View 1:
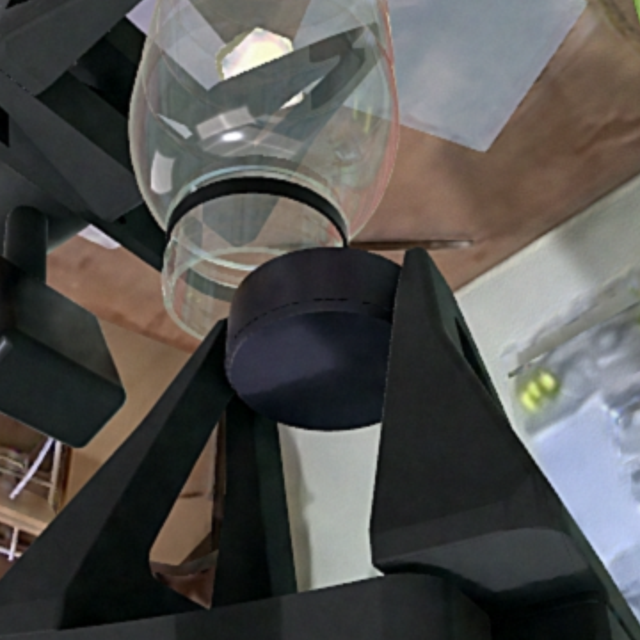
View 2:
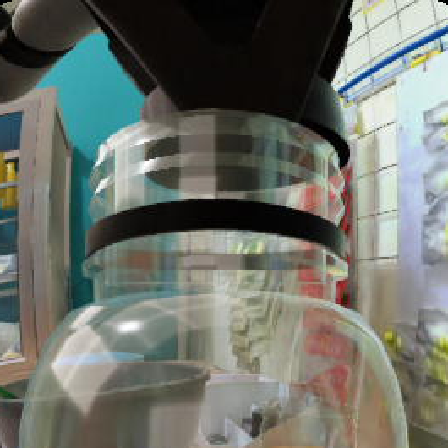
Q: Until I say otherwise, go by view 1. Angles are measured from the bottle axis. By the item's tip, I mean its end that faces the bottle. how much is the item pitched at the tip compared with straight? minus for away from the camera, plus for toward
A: -7°
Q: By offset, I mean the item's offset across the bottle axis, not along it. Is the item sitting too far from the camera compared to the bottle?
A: No
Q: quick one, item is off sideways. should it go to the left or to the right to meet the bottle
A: to the left
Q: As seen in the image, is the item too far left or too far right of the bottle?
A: Too far right
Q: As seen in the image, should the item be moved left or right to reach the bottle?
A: Left
